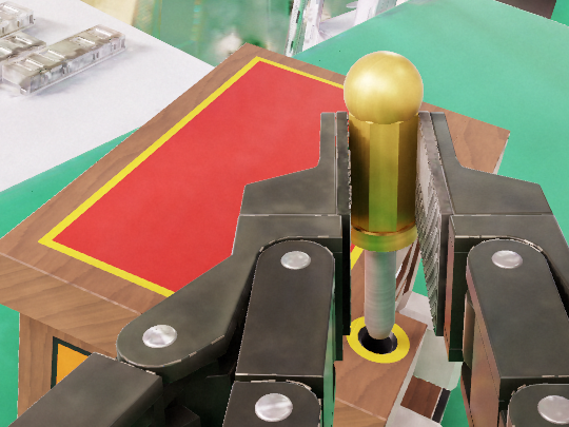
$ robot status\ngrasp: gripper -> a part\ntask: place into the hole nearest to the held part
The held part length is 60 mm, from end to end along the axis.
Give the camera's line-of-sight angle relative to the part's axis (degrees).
50.2
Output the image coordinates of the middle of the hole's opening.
(377, 338)
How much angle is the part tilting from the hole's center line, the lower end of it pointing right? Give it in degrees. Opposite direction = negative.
+11.0
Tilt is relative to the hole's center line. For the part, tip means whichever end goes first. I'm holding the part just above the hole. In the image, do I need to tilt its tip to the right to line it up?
No
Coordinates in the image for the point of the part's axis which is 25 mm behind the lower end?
(381, 226)
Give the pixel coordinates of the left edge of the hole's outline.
(360, 333)
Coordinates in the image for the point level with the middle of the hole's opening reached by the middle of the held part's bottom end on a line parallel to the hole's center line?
(376, 344)
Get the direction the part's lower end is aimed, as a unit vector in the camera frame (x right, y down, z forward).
[0.02, 0.91, 0.41]
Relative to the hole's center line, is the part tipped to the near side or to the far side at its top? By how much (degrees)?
1.0° to the far side
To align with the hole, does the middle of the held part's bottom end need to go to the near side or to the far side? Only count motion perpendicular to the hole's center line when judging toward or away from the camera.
far side
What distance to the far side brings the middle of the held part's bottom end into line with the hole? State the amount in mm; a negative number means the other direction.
+1.8
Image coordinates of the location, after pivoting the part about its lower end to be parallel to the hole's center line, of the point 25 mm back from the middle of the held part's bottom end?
(406, 233)
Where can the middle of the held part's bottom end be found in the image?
(379, 333)
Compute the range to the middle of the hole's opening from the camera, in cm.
19.1 cm
